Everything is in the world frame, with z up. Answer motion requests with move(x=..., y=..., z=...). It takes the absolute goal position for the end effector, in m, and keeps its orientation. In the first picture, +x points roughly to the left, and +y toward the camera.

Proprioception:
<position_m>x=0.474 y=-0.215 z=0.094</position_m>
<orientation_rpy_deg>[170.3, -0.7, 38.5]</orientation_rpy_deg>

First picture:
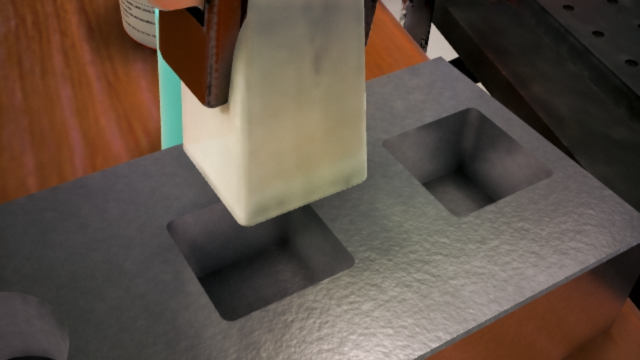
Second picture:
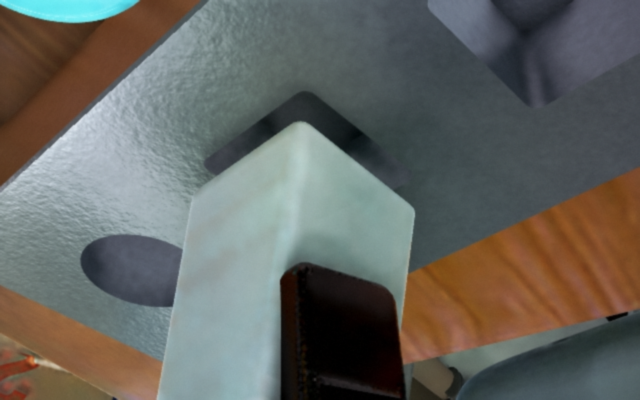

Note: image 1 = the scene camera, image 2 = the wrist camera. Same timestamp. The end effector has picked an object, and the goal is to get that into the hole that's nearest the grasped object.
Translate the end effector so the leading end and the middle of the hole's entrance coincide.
move(x=0.477, y=-0.205, z=0.076)
